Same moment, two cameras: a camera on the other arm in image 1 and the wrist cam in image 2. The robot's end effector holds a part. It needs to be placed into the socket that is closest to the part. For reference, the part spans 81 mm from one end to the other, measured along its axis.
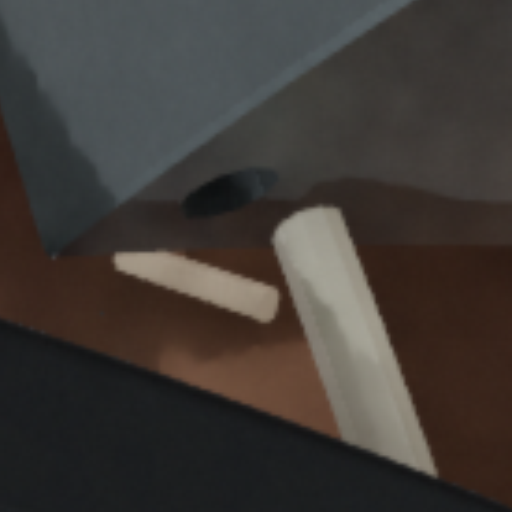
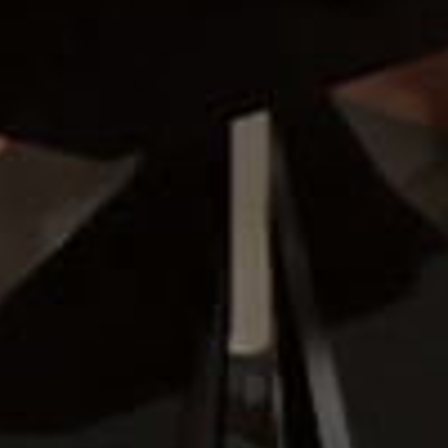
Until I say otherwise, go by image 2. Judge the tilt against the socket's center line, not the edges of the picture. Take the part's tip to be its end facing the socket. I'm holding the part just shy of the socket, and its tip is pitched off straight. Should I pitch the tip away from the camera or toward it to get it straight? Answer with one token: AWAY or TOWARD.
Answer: TOWARD
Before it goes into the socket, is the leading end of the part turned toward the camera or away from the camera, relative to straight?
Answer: away
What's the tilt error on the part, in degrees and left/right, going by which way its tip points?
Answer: 8° right
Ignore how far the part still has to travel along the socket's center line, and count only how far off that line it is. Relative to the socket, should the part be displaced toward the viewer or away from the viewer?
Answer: Toward the viewer
